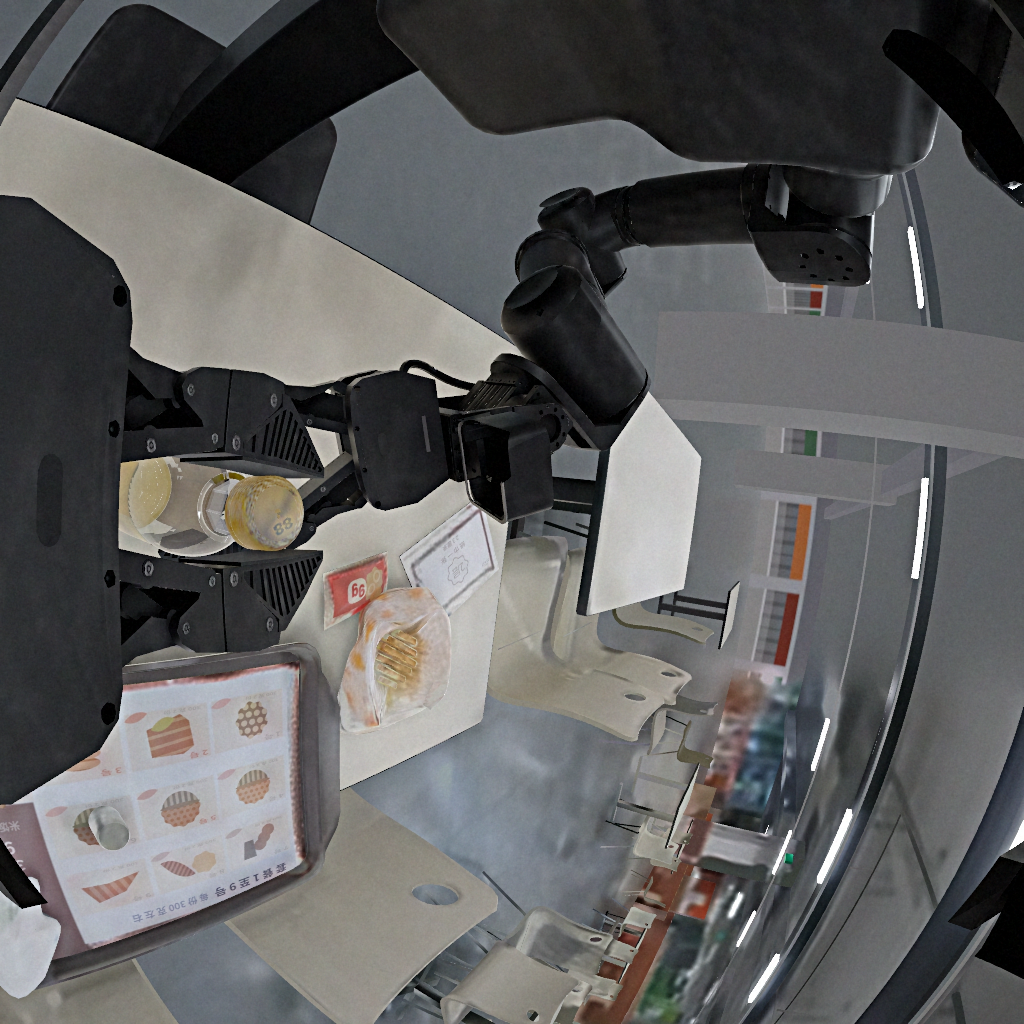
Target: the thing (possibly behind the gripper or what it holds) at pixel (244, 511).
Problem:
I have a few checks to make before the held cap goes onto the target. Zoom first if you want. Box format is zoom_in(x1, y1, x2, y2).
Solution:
zoom_in(200, 460, 300, 560)
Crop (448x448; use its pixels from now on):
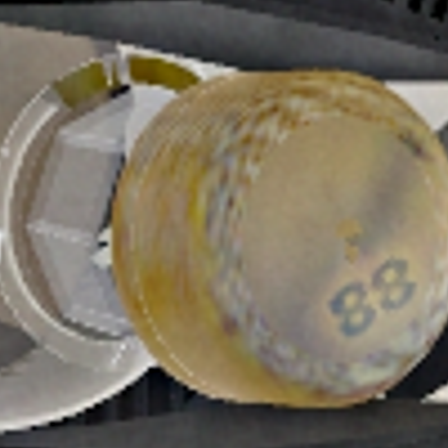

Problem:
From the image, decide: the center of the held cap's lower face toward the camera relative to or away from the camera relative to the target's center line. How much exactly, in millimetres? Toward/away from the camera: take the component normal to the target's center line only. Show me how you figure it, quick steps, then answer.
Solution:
Leading end at (245, 236), target at (197, 230)
Gap along the axis ≈ 5.4 mm
Pushed straight on, it lands at (217, 231)
Its miss has a component of 20.2 px away from the camera
Scale that way ≈ 8.69 px/mm
Offset = 20.2 / 8.69 = 2.3 mm
Final answer: 2.3 mm away

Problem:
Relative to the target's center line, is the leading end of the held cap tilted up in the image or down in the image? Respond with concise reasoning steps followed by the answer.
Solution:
Leading end at (245, 236)
10 mm back along its center line: (302, 238)
If it were straight, that would be at (299, 247)
The difference has a component of 9.6 px up in the image
At about 11.05 px/mm, that's 9.6 / 11.05 = 0.9 mm
Its back end leans asin(0.9 / 10) = 5° that way, so its leading end points down in the image
Final answer: Down

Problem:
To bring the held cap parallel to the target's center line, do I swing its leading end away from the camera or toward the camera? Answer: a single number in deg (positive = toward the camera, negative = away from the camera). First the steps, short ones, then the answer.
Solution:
If it were straight, the held cap would be seen about 31° from end-on
It's seen about 32° from end-on
Its back end leans 32 - 31 = 1° away from the camera, so its leading end points toward the camera
Final answer: -1
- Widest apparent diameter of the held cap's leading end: 328 px
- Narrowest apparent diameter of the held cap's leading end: 265 px
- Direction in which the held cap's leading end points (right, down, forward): [-0.88, -0.01, 0.48]
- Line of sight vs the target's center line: 30°
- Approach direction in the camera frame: [-0.86, -0.10, 0.50]
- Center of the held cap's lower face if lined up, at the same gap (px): (224, 236)
